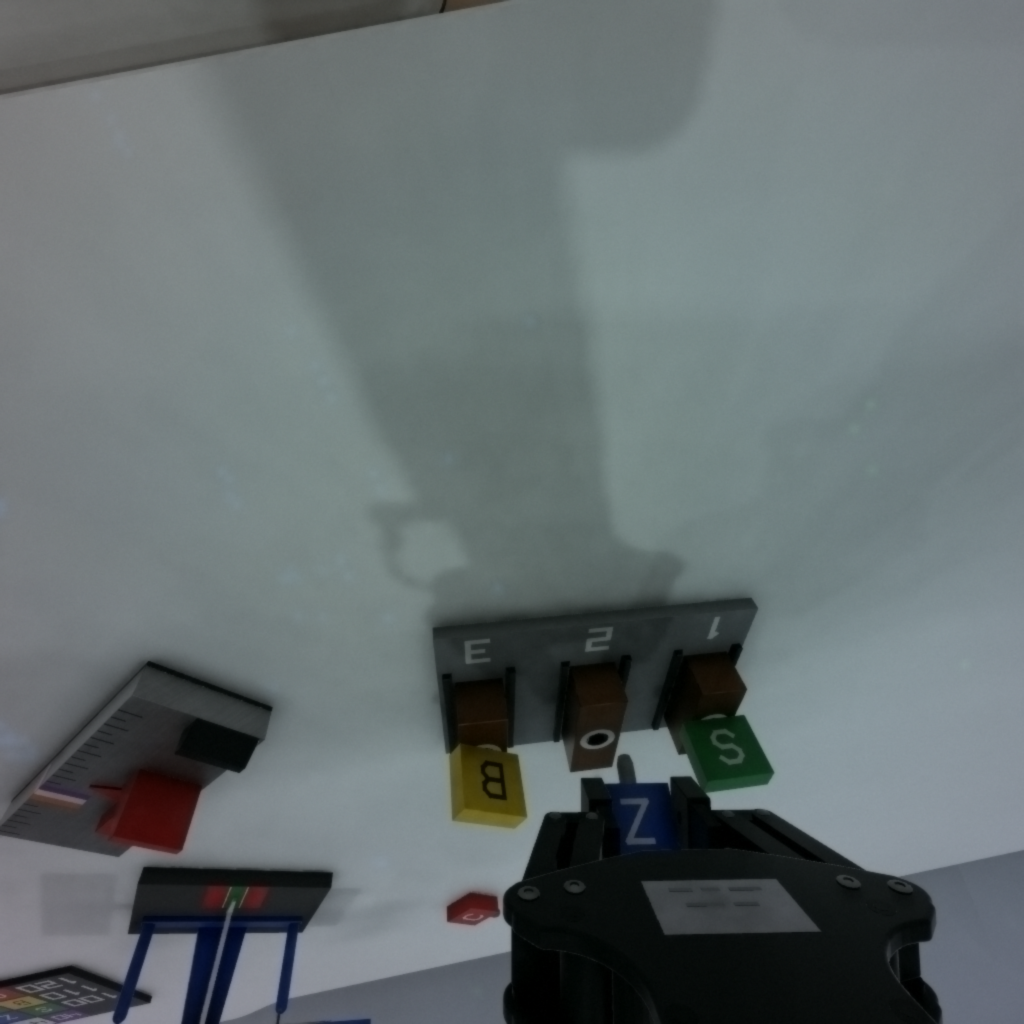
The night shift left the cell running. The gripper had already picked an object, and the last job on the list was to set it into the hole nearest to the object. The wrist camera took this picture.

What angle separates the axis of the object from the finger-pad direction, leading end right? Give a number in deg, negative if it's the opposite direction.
0
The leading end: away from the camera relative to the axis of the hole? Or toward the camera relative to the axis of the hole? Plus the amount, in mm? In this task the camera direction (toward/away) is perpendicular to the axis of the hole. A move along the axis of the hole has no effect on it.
7.3 mm toward
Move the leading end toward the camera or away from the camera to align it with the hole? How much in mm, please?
7.3 mm away
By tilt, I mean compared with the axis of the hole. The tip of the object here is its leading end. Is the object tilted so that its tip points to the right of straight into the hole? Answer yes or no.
yes
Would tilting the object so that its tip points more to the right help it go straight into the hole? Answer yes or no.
no
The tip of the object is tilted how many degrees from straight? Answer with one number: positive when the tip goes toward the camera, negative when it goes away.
+4°
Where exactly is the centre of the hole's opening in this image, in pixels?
[597, 739]
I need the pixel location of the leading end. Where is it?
[623, 756]
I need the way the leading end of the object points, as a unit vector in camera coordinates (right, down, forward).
[-0.02, -0.69, 0.72]
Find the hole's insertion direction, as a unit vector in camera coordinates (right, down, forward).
[-0.13, -0.60, 0.79]
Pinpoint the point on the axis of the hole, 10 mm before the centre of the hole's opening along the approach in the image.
[604, 763]
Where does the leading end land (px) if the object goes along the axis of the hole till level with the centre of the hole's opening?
[614, 724]
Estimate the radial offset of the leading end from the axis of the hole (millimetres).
10.7
